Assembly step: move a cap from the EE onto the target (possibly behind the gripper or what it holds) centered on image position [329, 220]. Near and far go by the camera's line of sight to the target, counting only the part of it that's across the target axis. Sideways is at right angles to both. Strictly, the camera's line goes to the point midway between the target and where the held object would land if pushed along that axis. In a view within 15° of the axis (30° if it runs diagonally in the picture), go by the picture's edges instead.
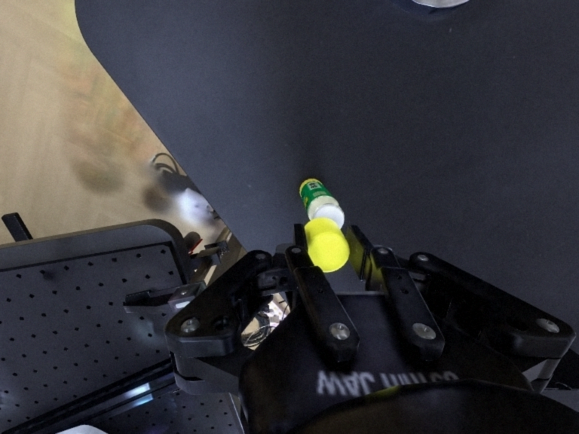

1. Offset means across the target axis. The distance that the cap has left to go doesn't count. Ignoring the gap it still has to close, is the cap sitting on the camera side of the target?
No
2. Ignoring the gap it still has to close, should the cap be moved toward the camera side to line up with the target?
Yes
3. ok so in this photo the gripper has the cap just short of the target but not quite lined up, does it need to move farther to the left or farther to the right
farther to the right
